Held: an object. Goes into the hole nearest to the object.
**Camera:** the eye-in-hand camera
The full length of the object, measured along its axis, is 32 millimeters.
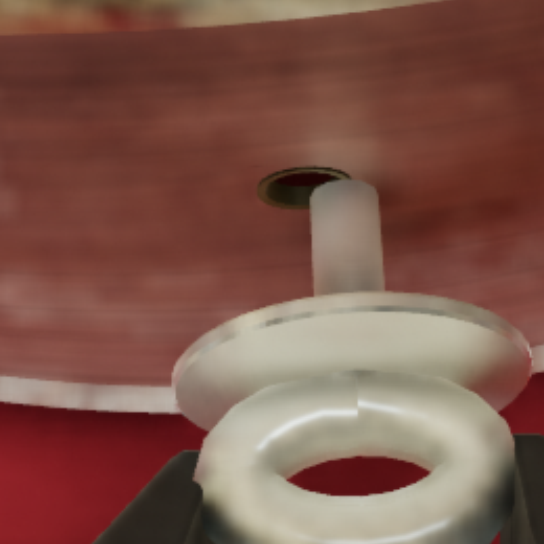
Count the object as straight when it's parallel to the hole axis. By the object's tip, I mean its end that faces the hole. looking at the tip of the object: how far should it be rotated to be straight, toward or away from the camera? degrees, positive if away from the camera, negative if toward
-6°

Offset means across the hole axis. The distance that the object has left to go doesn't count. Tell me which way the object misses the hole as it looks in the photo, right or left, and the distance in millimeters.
Right, 3.1 millimeters
